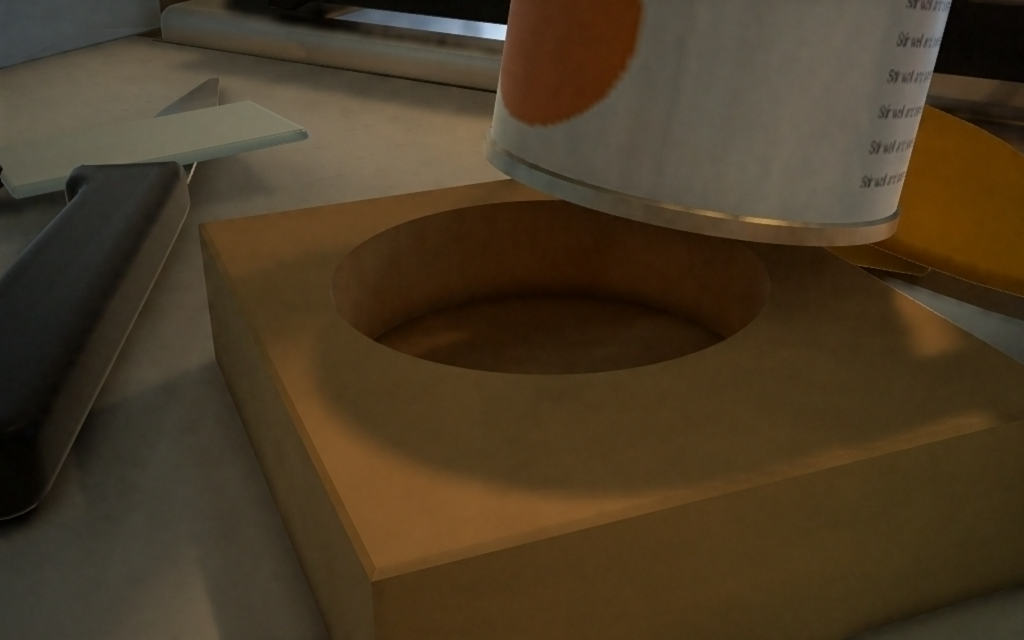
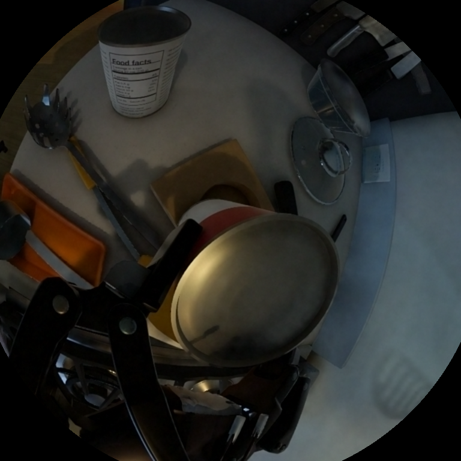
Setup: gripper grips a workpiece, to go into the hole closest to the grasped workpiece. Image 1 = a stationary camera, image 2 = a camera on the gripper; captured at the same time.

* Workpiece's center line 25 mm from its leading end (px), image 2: [221, 246]
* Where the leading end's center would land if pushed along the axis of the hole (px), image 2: [211, 237]
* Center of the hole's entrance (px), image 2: [231, 217]
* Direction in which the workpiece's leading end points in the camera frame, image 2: [-0.27, -0.22, 0.94]
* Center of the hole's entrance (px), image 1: [548, 273]
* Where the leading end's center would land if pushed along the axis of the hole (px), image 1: [684, 240]
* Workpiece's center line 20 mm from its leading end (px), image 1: [709, 73]
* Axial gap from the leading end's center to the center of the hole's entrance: 12 mm

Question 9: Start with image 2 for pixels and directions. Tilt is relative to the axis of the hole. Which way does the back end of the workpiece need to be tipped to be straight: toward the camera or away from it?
The back end needs to be tipped away from the camera.
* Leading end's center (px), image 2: [215, 238]
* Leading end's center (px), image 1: [687, 182]
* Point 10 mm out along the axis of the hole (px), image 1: [548, 220]

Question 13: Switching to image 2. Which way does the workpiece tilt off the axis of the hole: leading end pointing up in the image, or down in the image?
Up

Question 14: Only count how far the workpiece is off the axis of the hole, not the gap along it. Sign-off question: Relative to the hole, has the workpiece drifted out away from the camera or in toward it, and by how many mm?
In toward the camera, 19 mm

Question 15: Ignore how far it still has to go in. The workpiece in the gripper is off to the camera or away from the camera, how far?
To the camera, 19 mm.
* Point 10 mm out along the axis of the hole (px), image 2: [236, 217]

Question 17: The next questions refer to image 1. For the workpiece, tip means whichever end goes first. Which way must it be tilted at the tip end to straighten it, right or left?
right

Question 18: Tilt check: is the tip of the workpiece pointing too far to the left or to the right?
left
